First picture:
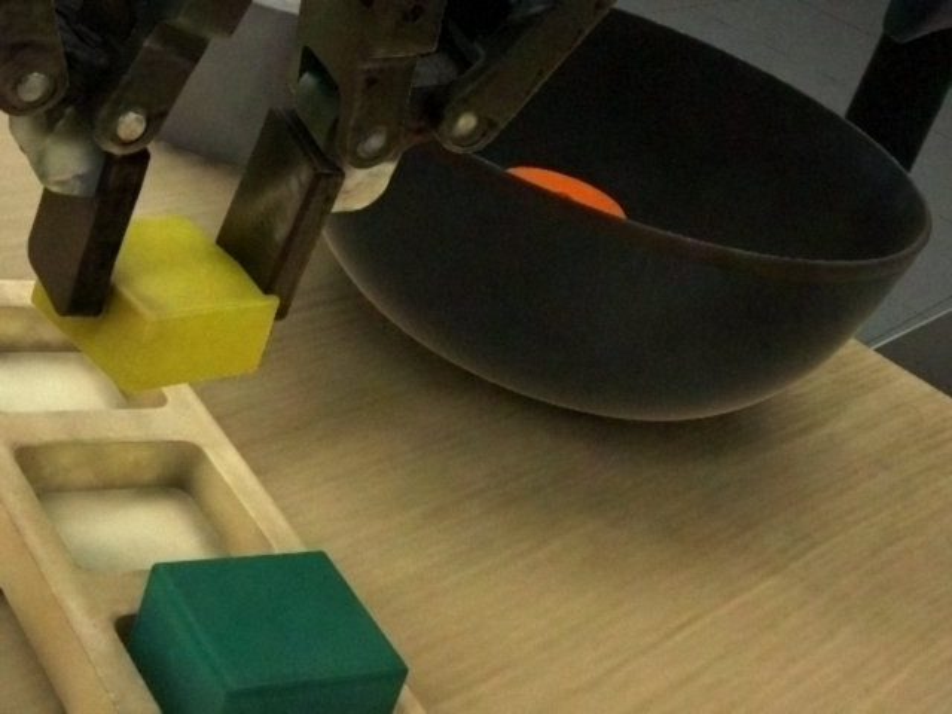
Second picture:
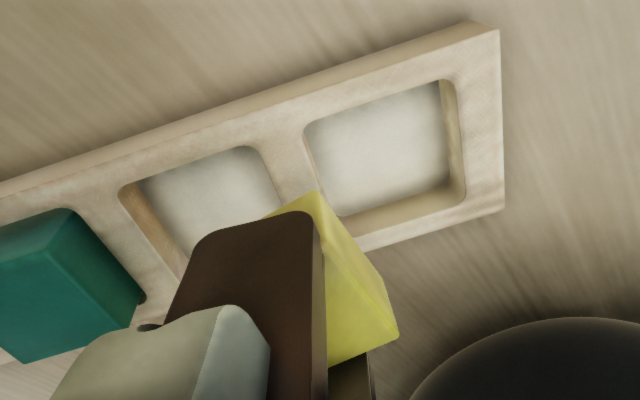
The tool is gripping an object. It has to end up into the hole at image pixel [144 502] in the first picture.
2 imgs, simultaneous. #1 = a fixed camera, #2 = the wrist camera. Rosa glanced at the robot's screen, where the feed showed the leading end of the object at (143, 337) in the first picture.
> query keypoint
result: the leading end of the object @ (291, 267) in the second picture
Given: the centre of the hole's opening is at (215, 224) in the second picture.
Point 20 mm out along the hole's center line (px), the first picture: (170, 413)
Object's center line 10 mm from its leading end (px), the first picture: (157, 293)
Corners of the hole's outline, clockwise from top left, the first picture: (7, 446), (198, 439), (281, 558), (81, 574)
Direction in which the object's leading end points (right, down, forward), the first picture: [-0.34, 0.83, 0.45]
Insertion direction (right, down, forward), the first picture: [-0.31, 0.84, 0.44]
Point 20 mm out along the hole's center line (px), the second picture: (206, 276)
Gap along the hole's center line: 23.6 mm
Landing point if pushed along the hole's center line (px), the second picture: (286, 208)
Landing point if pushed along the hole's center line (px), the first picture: (115, 440)
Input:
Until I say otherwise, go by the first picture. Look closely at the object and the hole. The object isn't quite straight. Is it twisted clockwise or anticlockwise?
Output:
anticlockwise
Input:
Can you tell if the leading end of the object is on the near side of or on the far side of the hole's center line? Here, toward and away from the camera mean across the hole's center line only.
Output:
Far side
